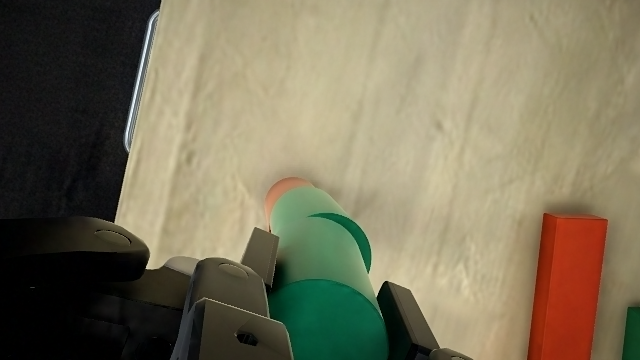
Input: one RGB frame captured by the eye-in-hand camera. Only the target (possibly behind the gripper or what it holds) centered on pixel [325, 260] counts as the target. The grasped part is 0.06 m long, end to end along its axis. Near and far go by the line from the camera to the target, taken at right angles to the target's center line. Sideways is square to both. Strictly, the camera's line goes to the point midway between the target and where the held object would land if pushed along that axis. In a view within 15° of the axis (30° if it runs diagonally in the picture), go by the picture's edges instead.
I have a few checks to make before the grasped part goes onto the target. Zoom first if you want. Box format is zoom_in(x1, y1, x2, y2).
zoom_in(230, 150, 440, 360)
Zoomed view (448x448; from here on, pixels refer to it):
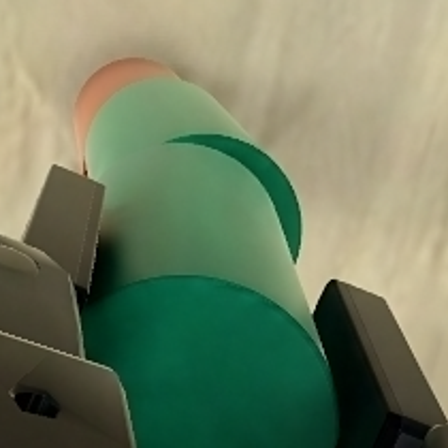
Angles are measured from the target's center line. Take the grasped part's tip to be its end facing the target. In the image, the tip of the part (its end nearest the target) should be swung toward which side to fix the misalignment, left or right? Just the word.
left
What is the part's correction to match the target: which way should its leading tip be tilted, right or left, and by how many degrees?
Left, 6 degrees
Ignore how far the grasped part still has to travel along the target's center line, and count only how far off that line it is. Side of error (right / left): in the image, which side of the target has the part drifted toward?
Left
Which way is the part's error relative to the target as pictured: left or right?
Left
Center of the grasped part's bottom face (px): [177, 242]
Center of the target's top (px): [203, 234]
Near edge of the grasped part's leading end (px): [134, 150]
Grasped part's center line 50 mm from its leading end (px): [181, 386]
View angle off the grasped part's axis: 17 deg
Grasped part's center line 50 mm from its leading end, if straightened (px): [236, 382]
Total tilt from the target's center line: 6 deg
